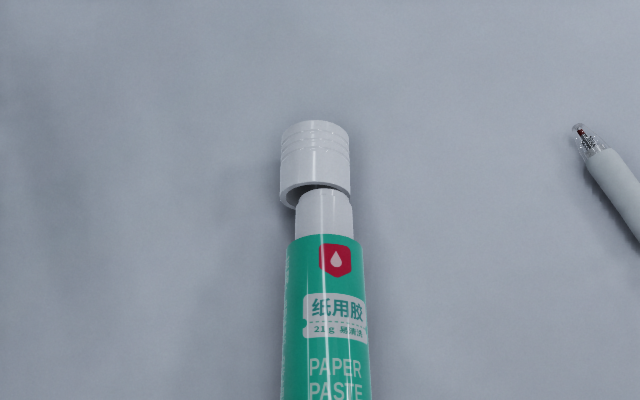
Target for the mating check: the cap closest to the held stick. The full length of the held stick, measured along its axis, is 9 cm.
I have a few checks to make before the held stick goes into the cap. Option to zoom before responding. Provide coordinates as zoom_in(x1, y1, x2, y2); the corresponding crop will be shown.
zoom_in(160, 50, 510, 400)
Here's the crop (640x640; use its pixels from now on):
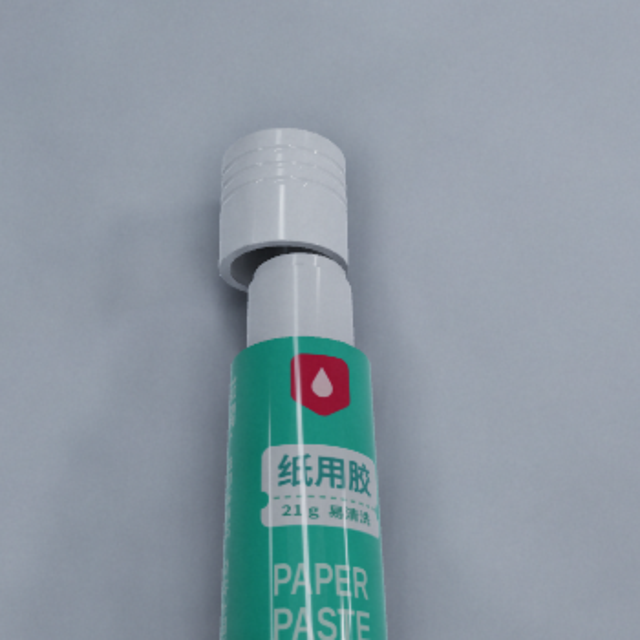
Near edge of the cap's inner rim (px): (282, 245)
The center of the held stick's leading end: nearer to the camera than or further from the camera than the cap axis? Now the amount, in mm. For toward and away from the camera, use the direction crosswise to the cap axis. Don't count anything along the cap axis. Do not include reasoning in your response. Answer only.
Nearer, 2.0 mm
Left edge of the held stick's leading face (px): (253, 278)
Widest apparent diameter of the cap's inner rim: 108 px
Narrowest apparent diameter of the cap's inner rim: 48 px
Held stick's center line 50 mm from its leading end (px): (302, 545)
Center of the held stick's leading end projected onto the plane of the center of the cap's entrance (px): (299, 266)
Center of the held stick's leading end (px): (299, 278)
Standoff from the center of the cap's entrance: 2.5 mm
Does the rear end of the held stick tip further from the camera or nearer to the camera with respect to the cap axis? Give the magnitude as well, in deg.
Nearer, 7°
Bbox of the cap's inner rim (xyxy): [229, 245, 337, 293]
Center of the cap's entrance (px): (283, 271)
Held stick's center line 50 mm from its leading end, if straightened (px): (301, 552)
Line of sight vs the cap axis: 64°
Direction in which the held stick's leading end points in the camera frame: [-0.01, -0.84, 0.54]
